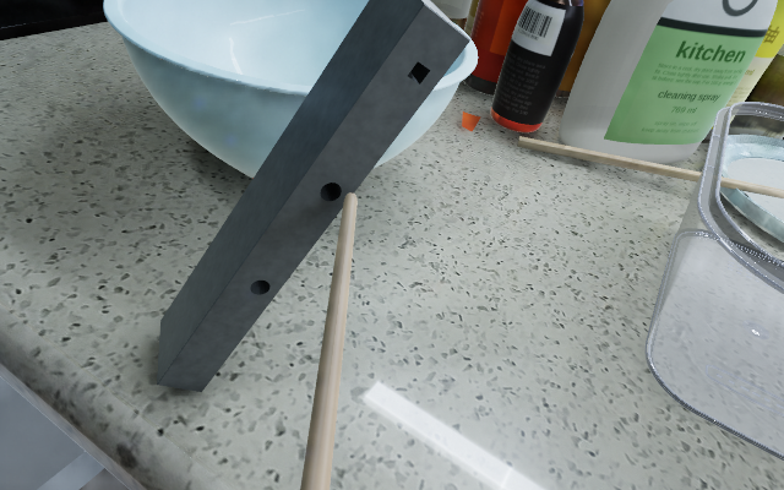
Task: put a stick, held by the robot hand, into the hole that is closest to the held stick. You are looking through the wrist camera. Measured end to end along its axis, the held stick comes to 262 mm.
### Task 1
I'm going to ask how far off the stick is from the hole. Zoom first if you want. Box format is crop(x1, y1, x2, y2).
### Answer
crop(290, 150, 430, 290)
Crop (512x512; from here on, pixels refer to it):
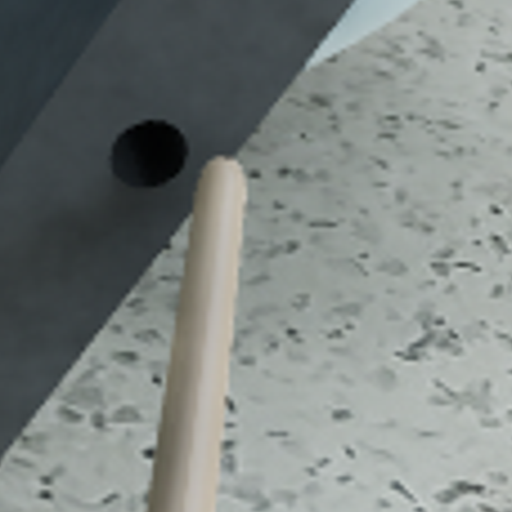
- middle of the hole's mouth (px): [148, 155]
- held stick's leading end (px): [223, 164]
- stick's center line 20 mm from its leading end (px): [195, 390]
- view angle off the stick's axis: 51.9°
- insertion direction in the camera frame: [-0.27, -0.64, 0.72]
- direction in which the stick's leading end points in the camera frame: [0.05, -0.84, 0.55]
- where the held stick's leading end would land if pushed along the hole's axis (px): [210, 128]
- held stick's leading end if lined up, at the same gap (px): [160, 190]
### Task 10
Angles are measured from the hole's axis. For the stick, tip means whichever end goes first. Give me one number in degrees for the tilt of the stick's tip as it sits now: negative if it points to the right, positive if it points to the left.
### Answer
-20.9°
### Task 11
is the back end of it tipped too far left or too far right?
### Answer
left
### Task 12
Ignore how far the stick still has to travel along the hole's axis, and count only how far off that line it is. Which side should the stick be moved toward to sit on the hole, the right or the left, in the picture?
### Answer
left
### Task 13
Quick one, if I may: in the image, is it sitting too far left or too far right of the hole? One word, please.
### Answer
right
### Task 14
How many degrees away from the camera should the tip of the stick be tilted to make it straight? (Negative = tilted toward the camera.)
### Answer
11.7°
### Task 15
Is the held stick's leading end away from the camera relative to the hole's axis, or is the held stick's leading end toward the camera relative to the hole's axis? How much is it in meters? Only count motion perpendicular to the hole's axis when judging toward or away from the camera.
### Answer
0.000 m
